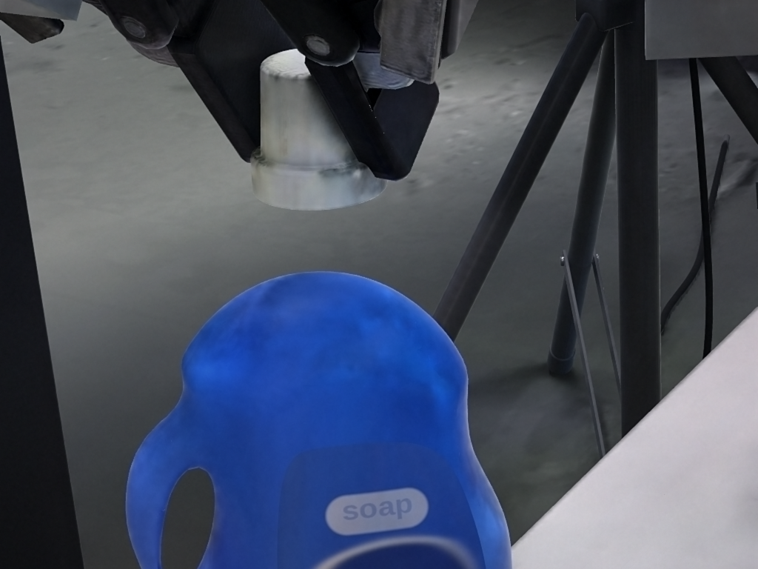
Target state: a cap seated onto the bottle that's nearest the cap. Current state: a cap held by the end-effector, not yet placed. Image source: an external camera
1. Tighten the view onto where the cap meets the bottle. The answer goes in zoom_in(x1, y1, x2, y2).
zoom_in(220, 0, 540, 320)
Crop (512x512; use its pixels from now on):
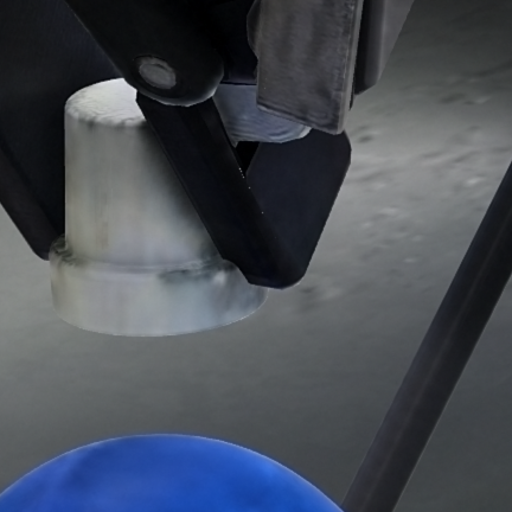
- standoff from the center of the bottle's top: 20.5 mm
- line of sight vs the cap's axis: 71°

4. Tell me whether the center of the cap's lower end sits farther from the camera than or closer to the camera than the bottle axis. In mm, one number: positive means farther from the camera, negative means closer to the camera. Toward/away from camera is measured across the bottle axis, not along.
-2.2

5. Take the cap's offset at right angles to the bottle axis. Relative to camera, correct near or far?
Far
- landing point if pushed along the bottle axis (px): [173, 457]
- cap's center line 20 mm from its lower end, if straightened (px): [147, 141]
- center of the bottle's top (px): [135, 452]
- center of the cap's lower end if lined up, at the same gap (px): [121, 296]
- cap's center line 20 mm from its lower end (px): [150, 137]

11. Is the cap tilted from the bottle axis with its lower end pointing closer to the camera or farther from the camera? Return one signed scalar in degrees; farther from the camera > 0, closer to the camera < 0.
-4

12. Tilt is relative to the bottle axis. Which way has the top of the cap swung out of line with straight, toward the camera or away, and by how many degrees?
Away from the camera, 4°
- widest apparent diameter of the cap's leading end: 216 px
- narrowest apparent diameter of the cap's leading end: 72 px

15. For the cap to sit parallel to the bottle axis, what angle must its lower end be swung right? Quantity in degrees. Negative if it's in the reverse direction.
1

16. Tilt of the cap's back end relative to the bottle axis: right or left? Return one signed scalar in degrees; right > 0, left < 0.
1
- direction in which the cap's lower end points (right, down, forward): [0.05, 0.93, 0.37]
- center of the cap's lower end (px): [160, 300]
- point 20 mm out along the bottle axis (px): [122, 300]
